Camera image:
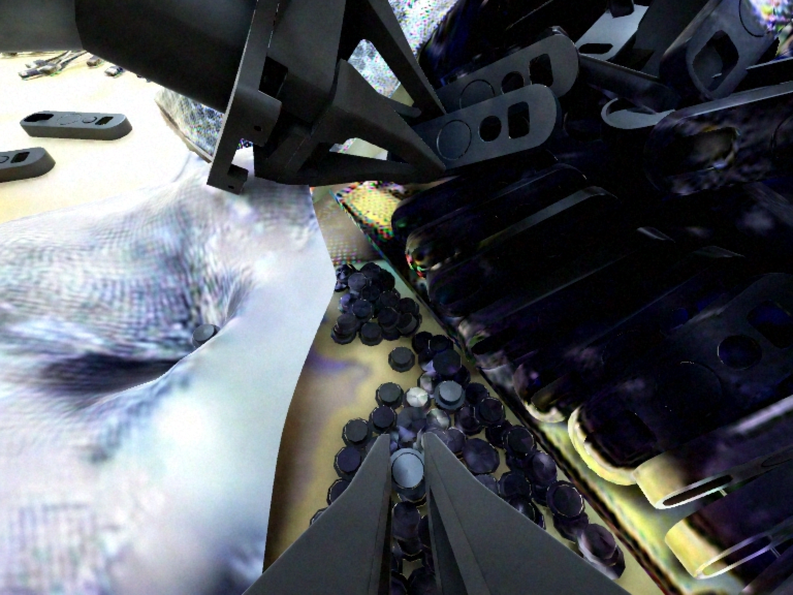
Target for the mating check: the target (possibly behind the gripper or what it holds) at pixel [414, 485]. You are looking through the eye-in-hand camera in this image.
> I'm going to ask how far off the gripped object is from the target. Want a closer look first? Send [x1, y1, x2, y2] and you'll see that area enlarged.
[350, 430, 460, 540]
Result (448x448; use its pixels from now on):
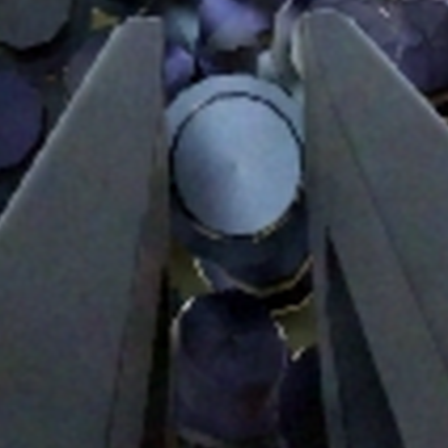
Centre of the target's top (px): (262, 226)
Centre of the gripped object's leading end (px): (234, 168)
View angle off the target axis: 12 deg
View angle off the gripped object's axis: 4 deg
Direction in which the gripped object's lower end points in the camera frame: [-0.01, 0.48, 0.88]
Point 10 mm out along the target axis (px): (264, 200)
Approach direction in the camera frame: [0.02, 0.62, 0.78]
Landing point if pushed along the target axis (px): (232, 248)
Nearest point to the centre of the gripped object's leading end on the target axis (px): (270, 144)
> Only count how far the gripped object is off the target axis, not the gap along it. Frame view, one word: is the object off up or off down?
down
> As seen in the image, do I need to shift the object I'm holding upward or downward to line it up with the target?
upward
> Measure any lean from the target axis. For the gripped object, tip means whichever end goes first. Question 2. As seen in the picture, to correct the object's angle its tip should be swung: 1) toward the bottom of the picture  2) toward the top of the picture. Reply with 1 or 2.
1
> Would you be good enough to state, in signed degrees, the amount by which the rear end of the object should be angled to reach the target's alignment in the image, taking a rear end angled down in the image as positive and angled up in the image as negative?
-10°
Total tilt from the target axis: 10 deg
